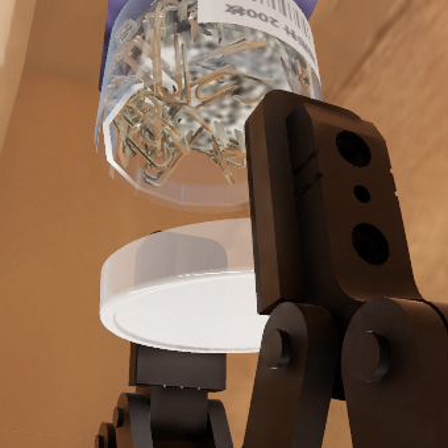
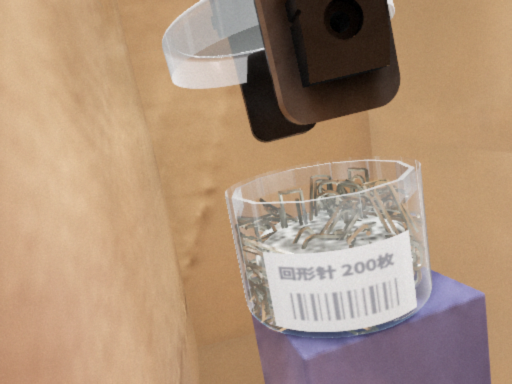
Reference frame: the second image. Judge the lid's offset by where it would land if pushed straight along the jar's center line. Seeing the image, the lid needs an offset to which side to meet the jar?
The right
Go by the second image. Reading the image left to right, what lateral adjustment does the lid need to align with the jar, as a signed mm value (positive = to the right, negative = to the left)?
+5.2 mm
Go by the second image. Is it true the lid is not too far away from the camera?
Yes
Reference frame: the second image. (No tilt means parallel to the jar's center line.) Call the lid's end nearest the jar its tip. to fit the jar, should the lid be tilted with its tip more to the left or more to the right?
left
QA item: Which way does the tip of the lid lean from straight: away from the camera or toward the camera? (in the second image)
The tip leans 6° toward the camera.
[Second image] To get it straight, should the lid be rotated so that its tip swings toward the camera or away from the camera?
Away from the camera
